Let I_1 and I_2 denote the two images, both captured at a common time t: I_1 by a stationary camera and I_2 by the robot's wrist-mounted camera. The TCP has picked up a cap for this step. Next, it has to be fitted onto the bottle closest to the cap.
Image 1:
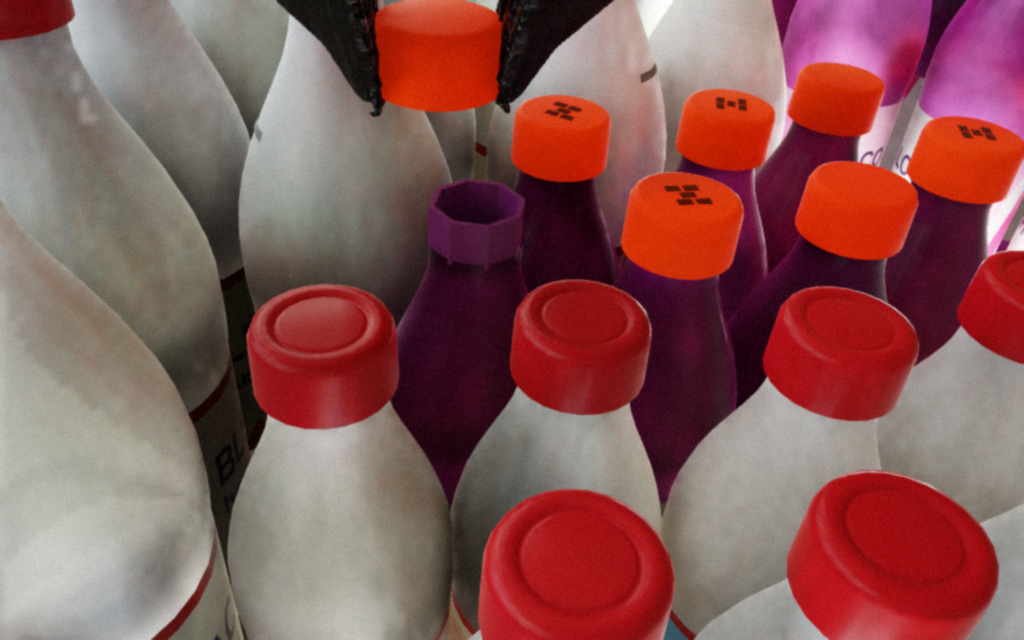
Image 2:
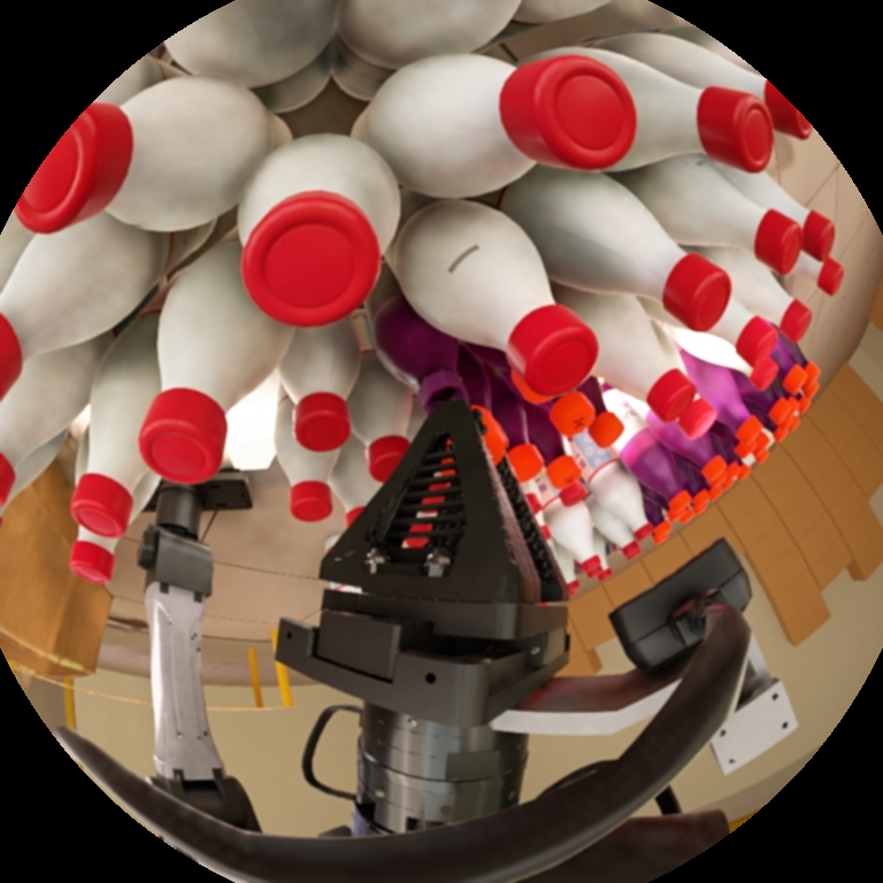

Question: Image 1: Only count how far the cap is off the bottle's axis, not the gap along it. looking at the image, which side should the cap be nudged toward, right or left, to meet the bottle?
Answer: right

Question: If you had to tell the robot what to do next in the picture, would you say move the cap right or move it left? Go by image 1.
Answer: I'd say move it right.

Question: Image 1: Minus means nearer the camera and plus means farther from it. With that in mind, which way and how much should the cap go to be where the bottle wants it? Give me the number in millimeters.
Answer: -1.4 mm

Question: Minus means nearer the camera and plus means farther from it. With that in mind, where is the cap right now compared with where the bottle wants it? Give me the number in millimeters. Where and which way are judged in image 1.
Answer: +1.4 mm

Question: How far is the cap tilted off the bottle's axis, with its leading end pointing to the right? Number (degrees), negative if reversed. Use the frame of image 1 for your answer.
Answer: +1
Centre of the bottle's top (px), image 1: [477, 202]
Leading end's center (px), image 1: [438, 84]
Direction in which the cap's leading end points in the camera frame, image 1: [-0.05, 0.79, 0.61]
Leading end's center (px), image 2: [460, 432]
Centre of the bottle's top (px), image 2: [446, 402]
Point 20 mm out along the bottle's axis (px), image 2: [459, 430]
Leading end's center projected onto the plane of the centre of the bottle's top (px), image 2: [440, 389]
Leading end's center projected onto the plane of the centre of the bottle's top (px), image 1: [437, 197]

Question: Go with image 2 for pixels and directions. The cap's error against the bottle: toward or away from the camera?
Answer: Toward

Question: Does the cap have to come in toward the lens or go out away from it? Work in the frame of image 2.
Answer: out
